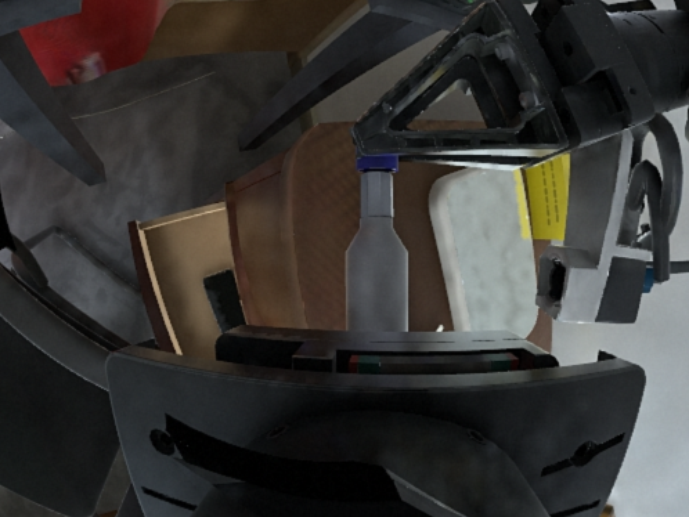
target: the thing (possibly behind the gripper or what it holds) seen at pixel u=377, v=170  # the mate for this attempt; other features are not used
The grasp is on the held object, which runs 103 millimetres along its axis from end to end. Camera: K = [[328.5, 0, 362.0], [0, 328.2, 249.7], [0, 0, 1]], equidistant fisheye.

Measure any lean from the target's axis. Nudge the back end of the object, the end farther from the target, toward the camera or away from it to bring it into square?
Away from it
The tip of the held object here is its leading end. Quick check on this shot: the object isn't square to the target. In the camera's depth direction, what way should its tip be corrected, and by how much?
Toward the camera, 8°
